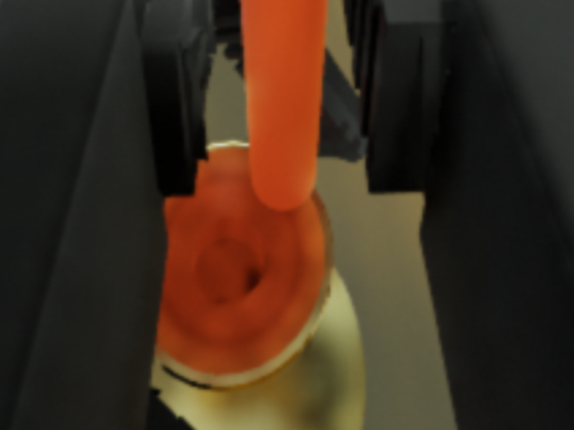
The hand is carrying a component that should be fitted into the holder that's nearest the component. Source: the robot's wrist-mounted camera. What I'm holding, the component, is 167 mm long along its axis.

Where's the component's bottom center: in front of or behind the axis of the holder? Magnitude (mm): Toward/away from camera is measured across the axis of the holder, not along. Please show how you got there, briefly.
Bottom at (283, 176), holder at (229, 246)
Gap along the axis ≈ 0.5 mm
Pushed straight in, it lands at (283, 178)
Its miss has a component of 75.4 px away from the viewer
Scale that way ≈ 6.45 px/mm
Offset = 75.4 / 6.45 = 11.7 mm
Answer: 11.7 mm behind
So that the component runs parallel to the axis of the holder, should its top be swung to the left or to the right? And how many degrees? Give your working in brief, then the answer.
Bottom at (283, 176)
30 mm back along its center line: (283, 90)
If it were straight, that would be at (298, 86)
The difference has a component of 14.6 px to the left
At about 6.53 px/mm, that's 14.6 / 6.53 = 2.2 mm
Its top leans asin(2.2 / 30) = 4° that way, so its bottom points to the right
Answer: 4° right
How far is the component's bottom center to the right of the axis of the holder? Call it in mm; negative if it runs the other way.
7.7
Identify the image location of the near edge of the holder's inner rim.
(211, 368)
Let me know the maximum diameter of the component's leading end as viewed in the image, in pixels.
70
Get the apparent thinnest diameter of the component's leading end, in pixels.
64
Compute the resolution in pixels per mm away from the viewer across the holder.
7.0
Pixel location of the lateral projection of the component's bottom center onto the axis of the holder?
(230, 245)
